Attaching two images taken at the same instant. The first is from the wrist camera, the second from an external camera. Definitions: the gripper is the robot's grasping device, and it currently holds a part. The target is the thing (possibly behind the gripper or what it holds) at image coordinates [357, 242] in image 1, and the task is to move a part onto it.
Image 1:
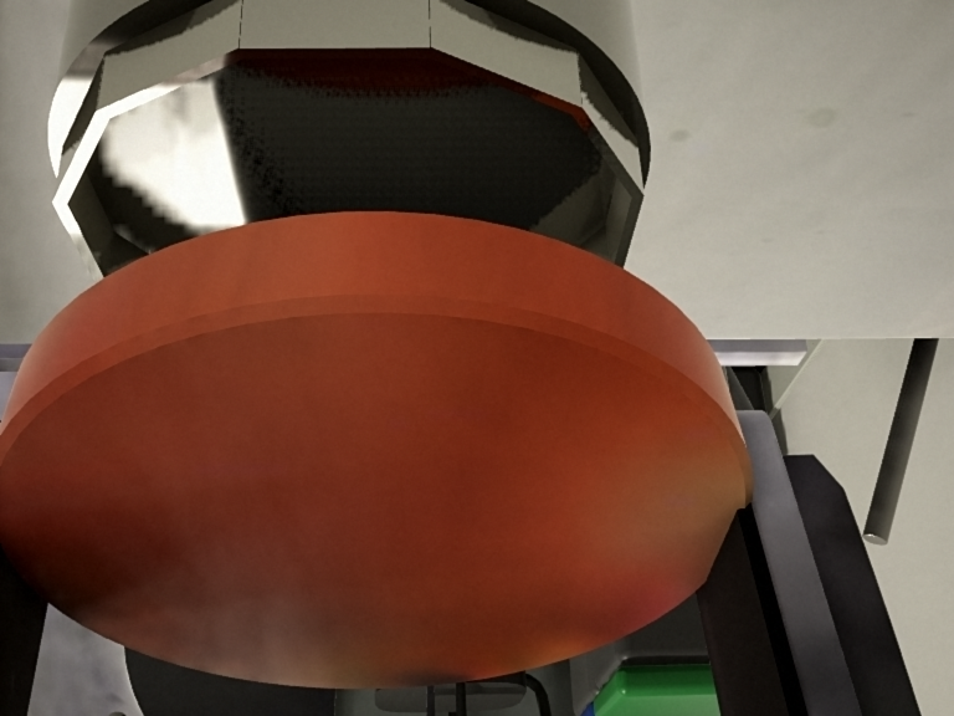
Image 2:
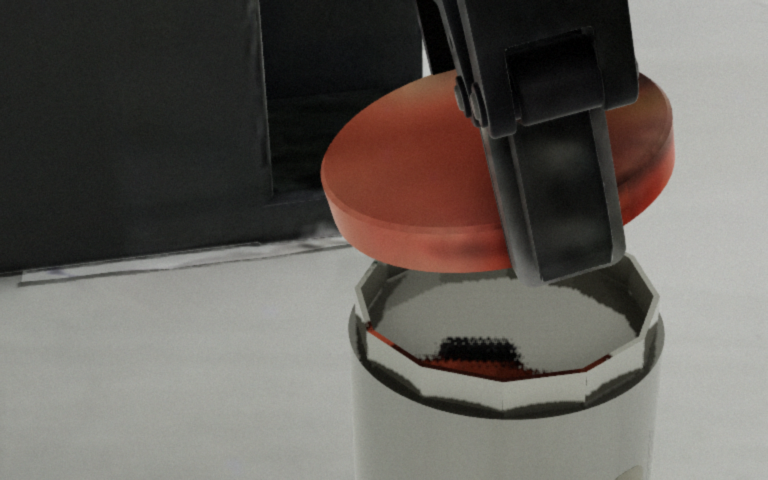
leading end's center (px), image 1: [379, 462]
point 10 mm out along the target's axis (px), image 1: [356, 315]
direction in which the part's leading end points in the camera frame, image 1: [-0.05, -0.79, 0.62]
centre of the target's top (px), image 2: [505, 291]
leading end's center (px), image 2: [500, 174]
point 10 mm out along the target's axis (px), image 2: [506, 254]
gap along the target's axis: 29 mm
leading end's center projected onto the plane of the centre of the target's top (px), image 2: [498, 285]
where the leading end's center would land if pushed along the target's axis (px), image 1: [380, 237]
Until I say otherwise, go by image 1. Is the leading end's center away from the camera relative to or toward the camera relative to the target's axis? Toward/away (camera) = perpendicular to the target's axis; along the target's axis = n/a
toward
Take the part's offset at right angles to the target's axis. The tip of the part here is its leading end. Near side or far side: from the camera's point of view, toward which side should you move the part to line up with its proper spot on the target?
Far side
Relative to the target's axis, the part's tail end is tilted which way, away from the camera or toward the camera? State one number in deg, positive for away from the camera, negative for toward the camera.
-11
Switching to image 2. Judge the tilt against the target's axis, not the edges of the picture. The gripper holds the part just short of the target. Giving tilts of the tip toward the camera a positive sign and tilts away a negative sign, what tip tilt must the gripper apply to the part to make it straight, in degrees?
+2°
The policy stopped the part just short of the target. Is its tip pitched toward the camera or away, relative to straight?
Its tip is pitched away from the camera.
